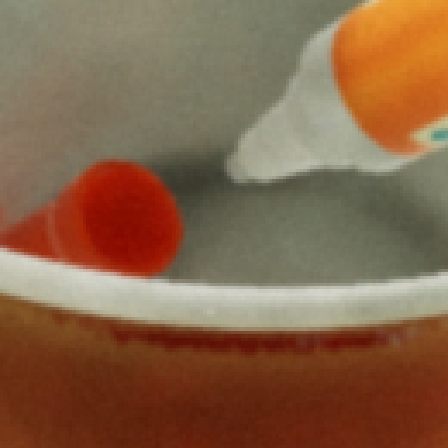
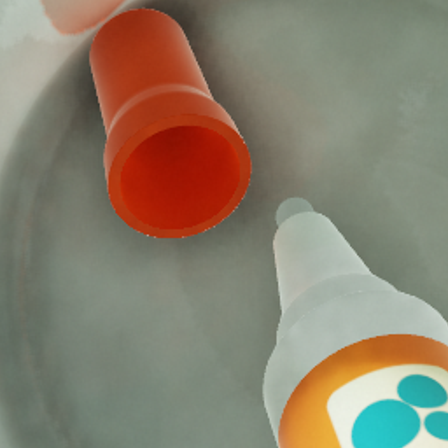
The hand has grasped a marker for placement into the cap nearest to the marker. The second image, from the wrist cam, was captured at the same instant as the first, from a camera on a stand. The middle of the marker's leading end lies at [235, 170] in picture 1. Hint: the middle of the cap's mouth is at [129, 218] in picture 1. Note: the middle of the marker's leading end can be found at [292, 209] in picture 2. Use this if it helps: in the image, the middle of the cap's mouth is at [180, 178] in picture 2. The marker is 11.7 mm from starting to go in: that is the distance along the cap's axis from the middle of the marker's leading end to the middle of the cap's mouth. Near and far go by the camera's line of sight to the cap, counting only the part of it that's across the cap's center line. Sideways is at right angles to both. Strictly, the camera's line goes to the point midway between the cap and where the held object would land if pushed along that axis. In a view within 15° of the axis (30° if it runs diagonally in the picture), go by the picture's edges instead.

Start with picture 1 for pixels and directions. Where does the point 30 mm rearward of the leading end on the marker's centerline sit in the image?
[390, 83]
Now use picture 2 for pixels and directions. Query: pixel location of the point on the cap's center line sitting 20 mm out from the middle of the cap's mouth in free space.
[221, 298]
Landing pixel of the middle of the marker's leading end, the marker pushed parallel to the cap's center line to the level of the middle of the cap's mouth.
[263, 145]
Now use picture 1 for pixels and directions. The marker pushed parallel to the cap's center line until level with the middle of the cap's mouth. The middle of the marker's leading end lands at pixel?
[182, 194]
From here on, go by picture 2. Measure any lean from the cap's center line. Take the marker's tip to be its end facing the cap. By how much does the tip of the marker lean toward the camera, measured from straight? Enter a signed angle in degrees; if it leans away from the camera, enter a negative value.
-3°
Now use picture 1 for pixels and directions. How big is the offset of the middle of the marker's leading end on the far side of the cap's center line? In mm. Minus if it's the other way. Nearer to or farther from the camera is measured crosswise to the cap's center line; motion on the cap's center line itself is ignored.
+9
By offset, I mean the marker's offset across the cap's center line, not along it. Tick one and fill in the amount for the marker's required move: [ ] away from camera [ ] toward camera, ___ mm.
Toward camera, 9 mm
